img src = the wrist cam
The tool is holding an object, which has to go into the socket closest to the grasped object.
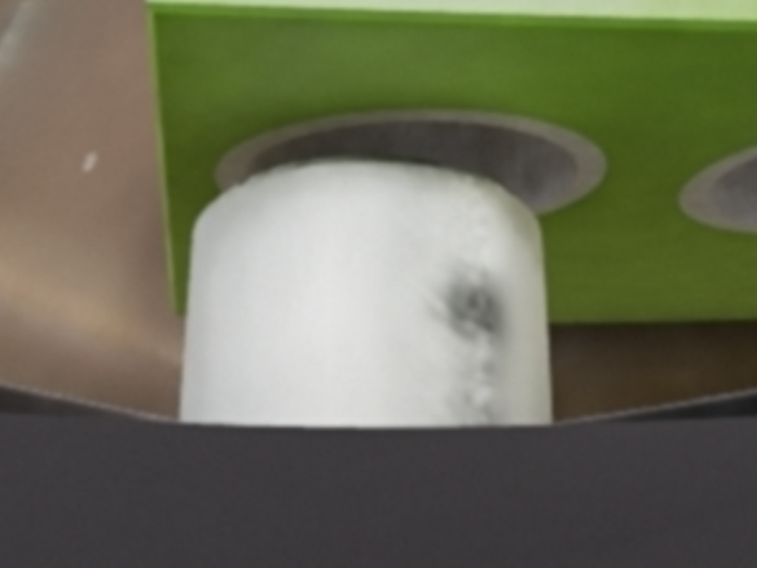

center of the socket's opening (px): (410, 179)
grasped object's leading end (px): (367, 232)
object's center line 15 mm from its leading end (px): (366, 374)
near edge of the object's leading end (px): (363, 147)
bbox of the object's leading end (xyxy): [195, 147, 537, 299]
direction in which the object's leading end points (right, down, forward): [0.05, -0.79, 0.61]
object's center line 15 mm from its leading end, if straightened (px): (367, 381)
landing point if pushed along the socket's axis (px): (366, 162)

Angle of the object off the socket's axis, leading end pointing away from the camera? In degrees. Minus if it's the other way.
10

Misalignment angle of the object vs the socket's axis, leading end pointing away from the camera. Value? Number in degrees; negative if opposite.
10

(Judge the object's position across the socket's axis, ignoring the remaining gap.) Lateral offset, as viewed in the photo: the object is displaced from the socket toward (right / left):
Left

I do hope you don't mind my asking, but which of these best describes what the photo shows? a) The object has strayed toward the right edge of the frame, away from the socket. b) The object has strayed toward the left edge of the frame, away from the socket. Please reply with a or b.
b

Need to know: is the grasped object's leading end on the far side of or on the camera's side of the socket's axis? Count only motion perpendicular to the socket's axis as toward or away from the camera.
camera's side

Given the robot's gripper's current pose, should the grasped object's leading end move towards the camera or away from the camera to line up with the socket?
away
